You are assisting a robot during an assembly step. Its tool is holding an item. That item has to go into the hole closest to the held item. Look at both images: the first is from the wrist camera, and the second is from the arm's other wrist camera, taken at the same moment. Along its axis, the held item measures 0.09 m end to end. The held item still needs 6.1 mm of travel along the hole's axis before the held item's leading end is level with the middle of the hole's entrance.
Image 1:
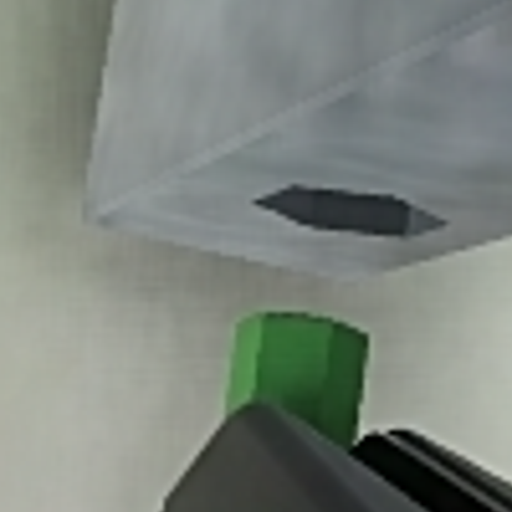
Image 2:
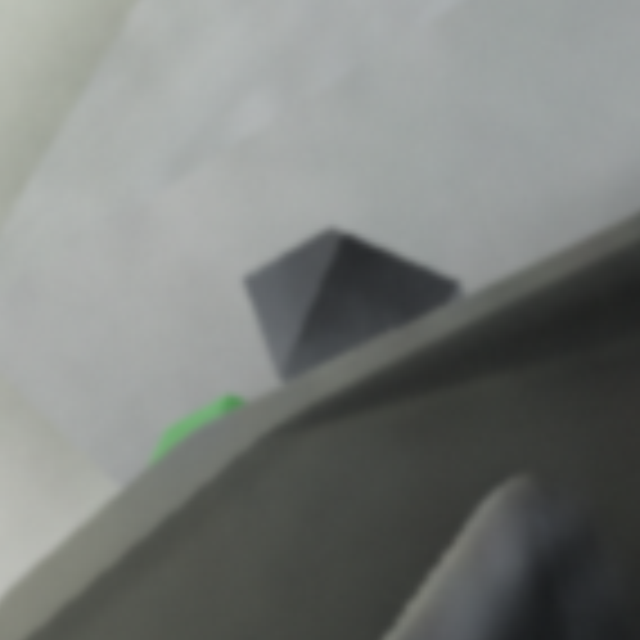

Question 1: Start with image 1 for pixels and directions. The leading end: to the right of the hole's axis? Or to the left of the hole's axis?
left

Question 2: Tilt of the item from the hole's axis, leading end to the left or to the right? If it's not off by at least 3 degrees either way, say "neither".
neither

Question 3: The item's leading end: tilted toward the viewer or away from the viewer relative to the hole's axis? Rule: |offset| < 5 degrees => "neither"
neither

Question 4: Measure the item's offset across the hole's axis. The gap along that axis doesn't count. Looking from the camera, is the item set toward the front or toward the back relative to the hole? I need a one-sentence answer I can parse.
It is set toward the back.

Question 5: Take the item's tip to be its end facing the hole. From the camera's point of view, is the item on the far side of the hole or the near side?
The far side
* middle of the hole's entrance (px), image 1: (351, 213)
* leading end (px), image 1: (303, 324)
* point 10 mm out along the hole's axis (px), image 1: (329, 385)
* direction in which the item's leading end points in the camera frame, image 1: [0.13, -0.98, 0.12]
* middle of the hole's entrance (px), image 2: (366, 332)
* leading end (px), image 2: (254, 460)
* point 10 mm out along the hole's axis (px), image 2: (297, 498)
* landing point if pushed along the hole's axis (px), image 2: (297, 362)
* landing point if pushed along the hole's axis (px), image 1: (316, 222)

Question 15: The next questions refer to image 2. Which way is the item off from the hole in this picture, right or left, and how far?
Left, 2.2 mm

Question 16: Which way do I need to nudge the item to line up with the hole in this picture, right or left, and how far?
Right, 2.2 mm
